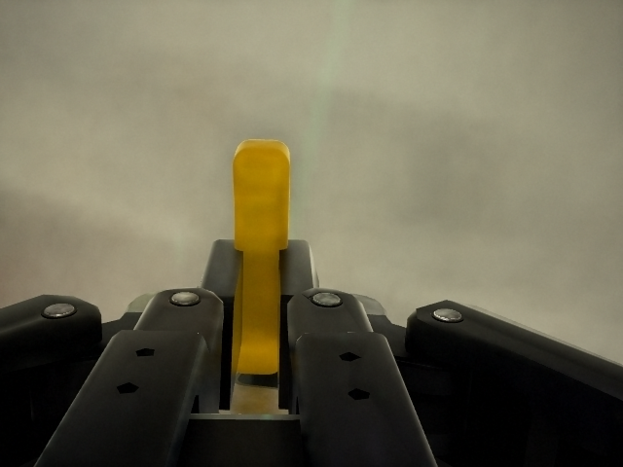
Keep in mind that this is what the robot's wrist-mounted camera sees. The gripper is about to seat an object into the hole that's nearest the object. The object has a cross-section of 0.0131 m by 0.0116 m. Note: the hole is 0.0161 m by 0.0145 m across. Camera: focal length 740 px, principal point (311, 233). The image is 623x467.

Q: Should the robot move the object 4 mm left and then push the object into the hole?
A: Not yet. That move goes the wrong way. Swing the object's back end 10.6° away from the camera, pivoting on its leading end. Turn it 10.7° clockwise, as seen from its back end. Shift the object 4 mm right. Then slide it straight in.
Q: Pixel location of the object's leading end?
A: (258, 364)
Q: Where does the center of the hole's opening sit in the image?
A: (275, 372)
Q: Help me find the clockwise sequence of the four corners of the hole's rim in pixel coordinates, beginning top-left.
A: (253, 355), (313, 362), (299, 390), (234, 382)
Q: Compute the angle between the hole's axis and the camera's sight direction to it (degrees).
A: 66.2°
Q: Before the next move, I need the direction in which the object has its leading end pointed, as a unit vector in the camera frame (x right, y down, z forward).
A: [-0.04, 0.91, 0.40]
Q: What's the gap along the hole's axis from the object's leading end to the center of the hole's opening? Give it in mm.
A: 2 mm
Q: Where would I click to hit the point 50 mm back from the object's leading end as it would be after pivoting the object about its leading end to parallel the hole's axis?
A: (264, 146)
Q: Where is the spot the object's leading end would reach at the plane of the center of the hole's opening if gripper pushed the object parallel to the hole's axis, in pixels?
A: (258, 370)
